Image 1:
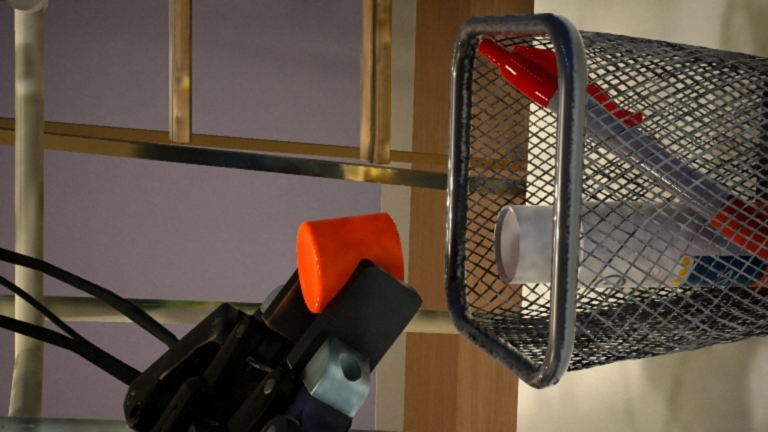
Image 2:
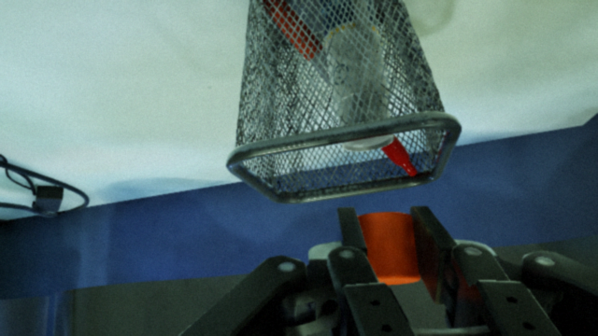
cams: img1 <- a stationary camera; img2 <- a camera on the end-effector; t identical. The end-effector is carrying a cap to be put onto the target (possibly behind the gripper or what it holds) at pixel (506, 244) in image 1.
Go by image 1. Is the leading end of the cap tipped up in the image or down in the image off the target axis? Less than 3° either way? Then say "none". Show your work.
Leading end at (390,257)
20 mm back along its center line: (324,265)
If it were straight, that would be at (323,258)
The difference has a component of 7.1 px down in the image
At about 3.44 px/mm, that's 7.1 / 3.44 = 2.1 mm
Its tail end leans asin(2.1 / 20) = 6° that way, so its leading end points up in the image
So: up
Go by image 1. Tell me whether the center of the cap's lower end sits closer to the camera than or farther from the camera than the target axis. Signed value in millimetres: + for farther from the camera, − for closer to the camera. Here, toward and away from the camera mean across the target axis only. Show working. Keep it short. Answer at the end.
Image 1: leading end at (390,257), target at (506,244)
Image 2: leading end at (380,220), target at (367,143)
Let g be the gap along the axis, d the offset away from image 1's camera, and s the offset downward in image 1
s ≈ 3.8 mm
In image 1 it looks 34.1 mm out along the axis: 0.94 g + 0.33 d = 34.1
In image 2 it looks 0.0 mm across the axis (right is positive): 0.99 d - 0.17 s = 0.0
Solving: g = 36.0 mm, d = 0.7 mm
So: 0.7
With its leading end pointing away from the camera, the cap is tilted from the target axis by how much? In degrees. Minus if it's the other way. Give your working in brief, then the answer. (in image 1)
If it were straight, the cap would be seen about 76° from end-on
It's seen about 73° from end-on
Its tail end leans 76 - 73 = 3° closer to the camera, so its leading end points farther from the camera
So: 3
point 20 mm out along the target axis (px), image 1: (442,244)
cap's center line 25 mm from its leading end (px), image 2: (386,281)
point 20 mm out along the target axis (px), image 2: (374,185)
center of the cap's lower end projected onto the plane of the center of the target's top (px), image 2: (367,140)
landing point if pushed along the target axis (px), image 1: (505,256)
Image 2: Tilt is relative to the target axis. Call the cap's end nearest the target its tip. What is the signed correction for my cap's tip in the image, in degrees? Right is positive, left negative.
-3°
